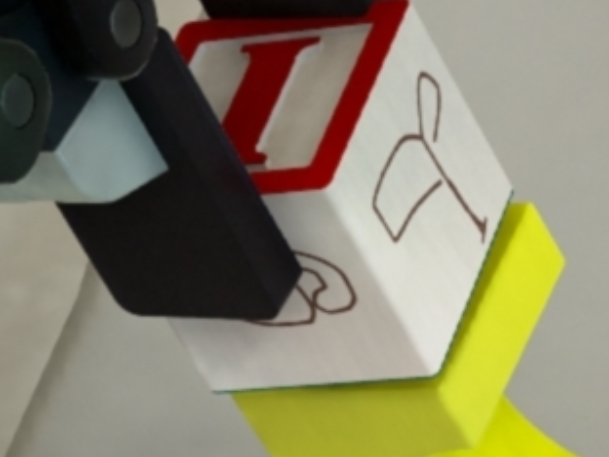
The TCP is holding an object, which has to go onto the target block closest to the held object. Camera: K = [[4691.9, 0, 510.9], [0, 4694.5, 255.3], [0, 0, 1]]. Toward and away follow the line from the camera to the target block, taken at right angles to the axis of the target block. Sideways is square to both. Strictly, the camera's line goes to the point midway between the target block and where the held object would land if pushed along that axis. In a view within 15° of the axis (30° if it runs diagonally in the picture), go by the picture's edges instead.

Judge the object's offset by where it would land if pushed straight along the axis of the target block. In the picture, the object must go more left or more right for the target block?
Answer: More right

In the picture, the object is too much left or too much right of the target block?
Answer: Too much left

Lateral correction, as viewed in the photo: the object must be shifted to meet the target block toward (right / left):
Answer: Right

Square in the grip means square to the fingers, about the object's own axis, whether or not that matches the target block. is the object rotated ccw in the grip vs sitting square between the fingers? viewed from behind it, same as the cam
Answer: yes

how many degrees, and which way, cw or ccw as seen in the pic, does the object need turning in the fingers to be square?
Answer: 7° cw

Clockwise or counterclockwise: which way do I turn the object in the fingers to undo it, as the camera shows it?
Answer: clockwise

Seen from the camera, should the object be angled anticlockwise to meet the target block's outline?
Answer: No

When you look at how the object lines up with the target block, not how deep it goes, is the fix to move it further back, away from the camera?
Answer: Yes

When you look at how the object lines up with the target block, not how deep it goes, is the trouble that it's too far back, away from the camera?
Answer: No

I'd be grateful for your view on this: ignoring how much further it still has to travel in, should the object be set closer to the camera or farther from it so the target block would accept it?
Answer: farther
